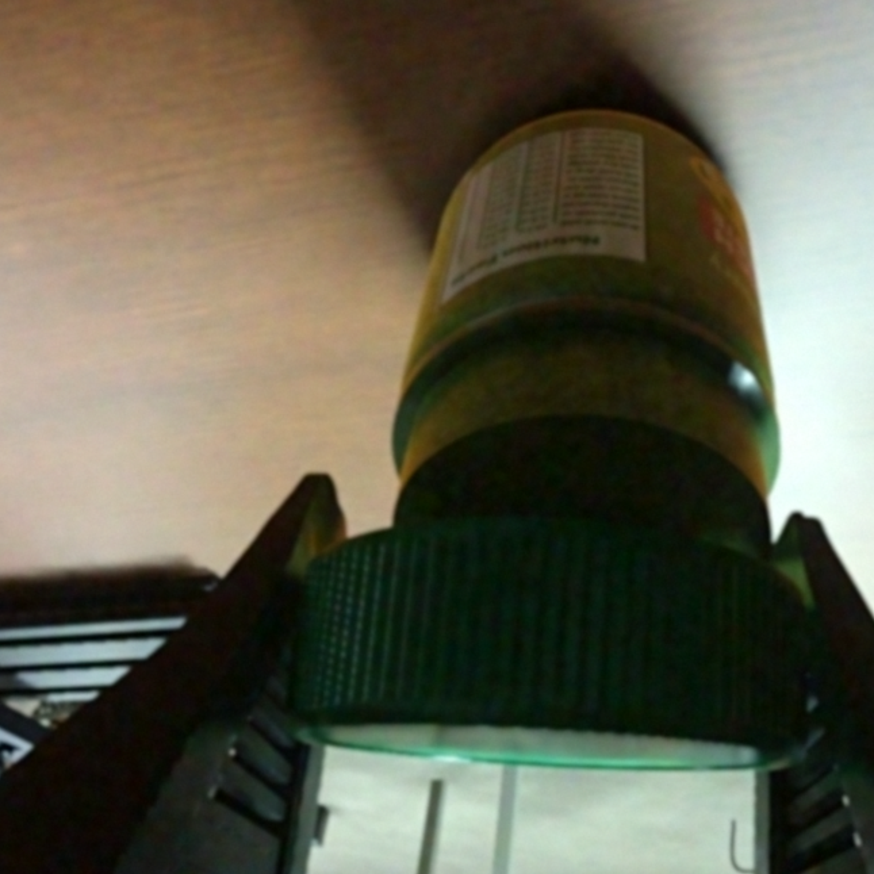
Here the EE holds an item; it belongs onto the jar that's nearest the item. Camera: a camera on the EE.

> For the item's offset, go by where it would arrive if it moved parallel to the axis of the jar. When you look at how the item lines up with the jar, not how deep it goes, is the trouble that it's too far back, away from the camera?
No
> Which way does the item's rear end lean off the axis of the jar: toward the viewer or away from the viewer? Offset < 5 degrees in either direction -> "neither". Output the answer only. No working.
Away
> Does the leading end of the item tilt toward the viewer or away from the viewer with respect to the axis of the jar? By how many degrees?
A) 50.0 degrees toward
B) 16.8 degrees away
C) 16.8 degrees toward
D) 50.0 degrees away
C
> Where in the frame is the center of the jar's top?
[581, 555]
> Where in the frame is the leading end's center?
[555, 607]
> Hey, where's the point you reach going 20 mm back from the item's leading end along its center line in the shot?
[547, 753]
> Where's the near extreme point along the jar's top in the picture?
[593, 414]
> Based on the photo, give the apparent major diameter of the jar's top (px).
385 px
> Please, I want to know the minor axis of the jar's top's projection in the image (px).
231 px
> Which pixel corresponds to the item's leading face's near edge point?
[555, 516]
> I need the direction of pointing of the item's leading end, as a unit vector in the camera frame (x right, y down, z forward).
[0.05, -0.95, 0.30]
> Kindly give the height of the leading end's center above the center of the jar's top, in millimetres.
14.3 mm
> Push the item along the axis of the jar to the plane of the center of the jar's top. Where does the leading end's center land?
[561, 527]
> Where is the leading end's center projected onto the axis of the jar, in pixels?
[578, 633]
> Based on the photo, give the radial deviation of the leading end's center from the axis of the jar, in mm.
7.8 mm
